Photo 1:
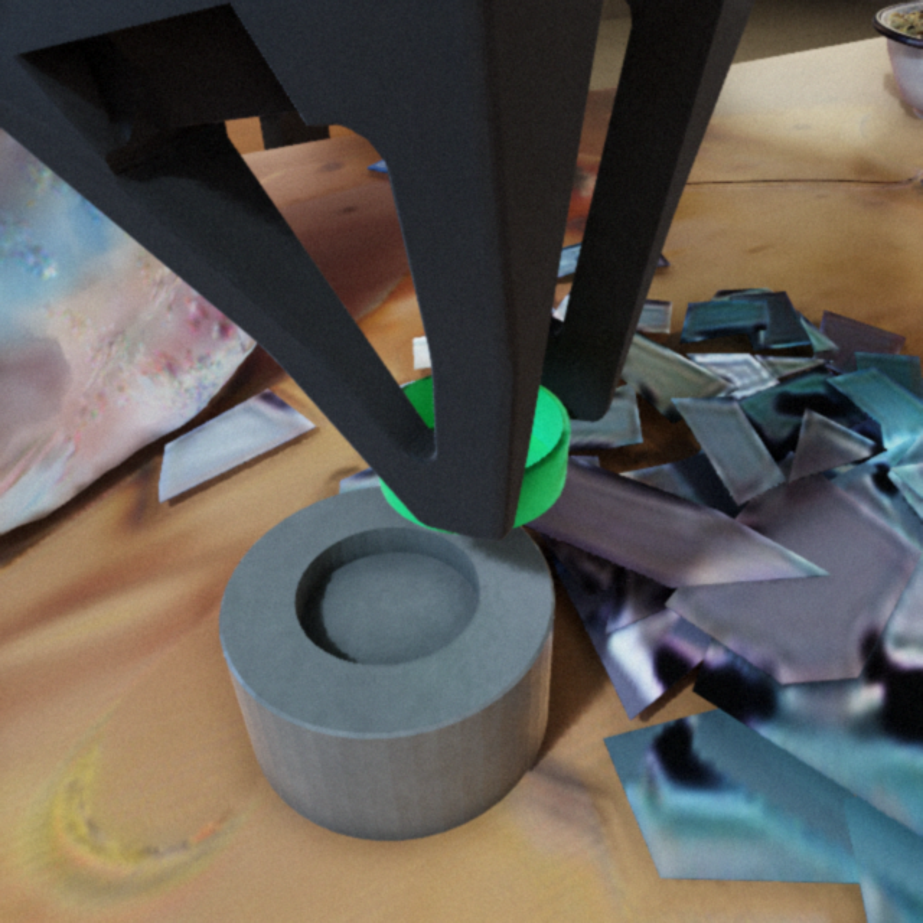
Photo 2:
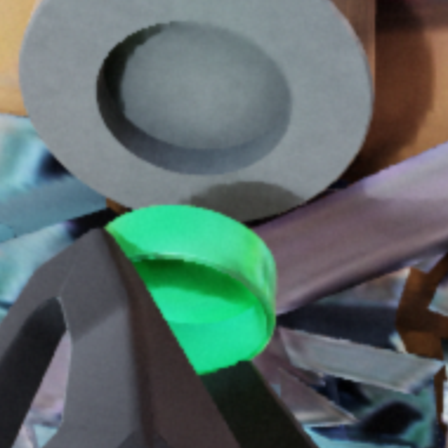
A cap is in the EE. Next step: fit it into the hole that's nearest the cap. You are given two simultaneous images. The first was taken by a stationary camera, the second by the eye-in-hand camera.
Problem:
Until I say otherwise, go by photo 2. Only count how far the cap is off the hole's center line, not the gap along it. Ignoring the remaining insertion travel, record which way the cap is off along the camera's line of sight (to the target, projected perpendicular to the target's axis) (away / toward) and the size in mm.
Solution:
Away, 15.5 mm

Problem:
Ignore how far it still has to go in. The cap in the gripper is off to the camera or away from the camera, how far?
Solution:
Away from the camera, 15.5 mm.

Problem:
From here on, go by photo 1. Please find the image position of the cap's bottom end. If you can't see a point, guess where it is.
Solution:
(472, 476)

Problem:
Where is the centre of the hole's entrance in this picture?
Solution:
(387, 590)

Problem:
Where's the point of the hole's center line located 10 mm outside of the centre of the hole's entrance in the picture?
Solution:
(382, 548)

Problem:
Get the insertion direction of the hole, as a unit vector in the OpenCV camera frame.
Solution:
[0.03, 0.78, 0.62]

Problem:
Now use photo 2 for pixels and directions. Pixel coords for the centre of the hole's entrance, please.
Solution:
(193, 104)

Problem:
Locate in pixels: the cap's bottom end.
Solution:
(184, 264)

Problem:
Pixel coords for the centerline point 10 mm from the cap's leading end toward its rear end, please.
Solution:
(176, 314)

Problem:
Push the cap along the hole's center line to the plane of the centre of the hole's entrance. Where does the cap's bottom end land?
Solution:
(198, 176)

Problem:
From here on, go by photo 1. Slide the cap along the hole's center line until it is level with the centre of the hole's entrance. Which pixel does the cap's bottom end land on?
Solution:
(474, 564)

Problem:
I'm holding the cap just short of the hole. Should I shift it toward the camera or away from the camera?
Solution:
I should shift it toward the camera.

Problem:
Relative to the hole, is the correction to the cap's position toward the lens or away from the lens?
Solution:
Toward the lens
